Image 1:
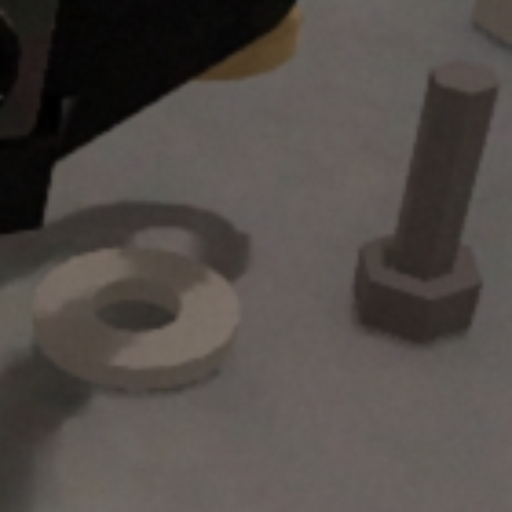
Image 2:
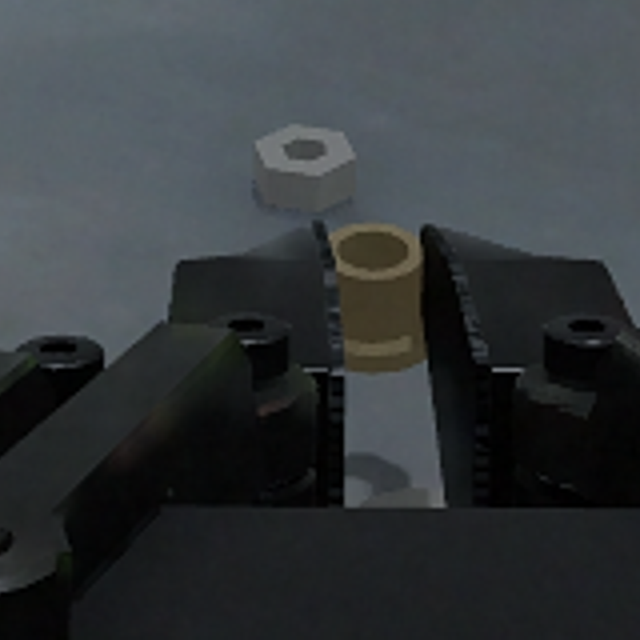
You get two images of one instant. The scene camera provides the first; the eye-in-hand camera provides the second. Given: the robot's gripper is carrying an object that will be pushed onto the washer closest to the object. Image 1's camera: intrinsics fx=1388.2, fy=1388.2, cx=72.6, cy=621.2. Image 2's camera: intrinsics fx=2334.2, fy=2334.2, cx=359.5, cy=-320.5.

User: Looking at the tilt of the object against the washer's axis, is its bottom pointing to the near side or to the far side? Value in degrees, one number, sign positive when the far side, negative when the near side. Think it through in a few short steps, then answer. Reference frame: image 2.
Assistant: If it were straight, the object would be seen about 57° from end-on
It's seen about 56° from end-on
Its rear end leans 57 - 56 = 1° to the near side, so its bottom points to the far side
=> 1
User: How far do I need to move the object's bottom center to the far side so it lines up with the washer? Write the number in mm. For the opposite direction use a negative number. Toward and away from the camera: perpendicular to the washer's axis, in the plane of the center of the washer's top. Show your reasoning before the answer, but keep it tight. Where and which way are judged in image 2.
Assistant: Image 2: bottom at (371, 331), washer at (422, 541)
Image 1: bottom at (203, 36), washer at (136, 304)
Let g be the gap along the axis, d the offset away from image 2's camera, and s the offset to the right in image 2
s ≈ -5.7 mm
In image 2 it looks 18.9 mm out along the axis: 0.79 g + 0.62 d + 0.01 s = 18.9
In image 1 it looks 3.8 mm across the axis (right is positive): 0.74 d + 0.68 s = 3.8
Solving: g = 15.9 mm, d = 10.4 mm
=> -10.4
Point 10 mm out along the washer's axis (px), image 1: (143, 186)
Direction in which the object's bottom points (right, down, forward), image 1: [0.00, 0.68, 0.74]
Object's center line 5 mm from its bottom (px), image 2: (372, 286)
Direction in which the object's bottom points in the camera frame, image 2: [-0.02, 0.95, 0.32]
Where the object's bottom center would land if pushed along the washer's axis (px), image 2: (366, 470)
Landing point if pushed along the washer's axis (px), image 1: (186, 227)
